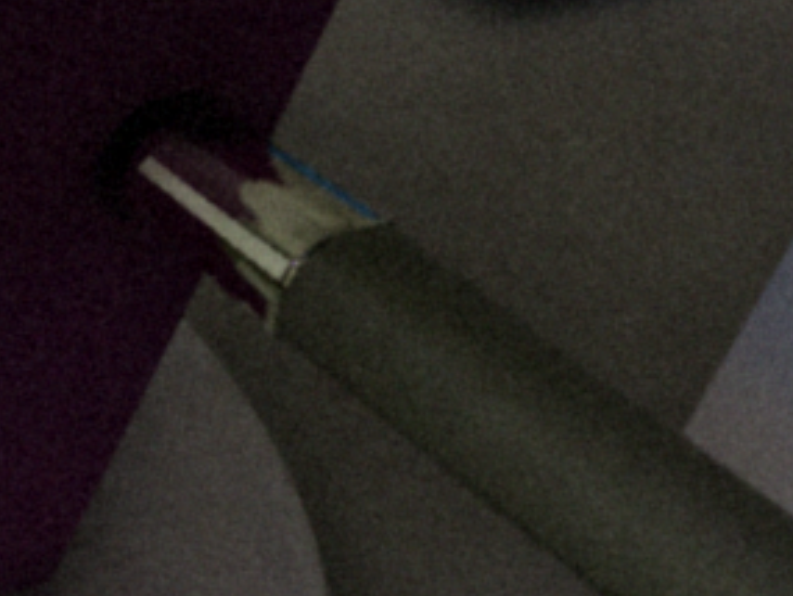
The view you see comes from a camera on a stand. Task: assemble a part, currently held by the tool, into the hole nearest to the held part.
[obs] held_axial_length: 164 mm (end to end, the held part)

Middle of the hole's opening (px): [167, 156]
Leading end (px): [185, 159]
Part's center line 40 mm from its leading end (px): [590, 481]
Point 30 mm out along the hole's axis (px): [457, 376]
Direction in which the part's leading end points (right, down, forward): [-0.68, -0.56, 0.46]
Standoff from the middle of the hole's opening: 2.4 mm
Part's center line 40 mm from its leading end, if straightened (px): [598, 469]
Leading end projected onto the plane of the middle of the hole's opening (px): [163, 142]
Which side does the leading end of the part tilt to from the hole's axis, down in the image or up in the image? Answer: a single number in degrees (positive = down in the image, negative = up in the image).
-1
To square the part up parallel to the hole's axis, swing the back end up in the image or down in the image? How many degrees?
Up, 1°
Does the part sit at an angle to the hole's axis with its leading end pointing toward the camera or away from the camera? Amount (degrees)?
0°
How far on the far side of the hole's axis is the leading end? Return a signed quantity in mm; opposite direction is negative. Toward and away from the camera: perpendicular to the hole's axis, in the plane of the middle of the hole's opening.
-1.6
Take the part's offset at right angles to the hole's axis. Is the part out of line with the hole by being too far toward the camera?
Yes
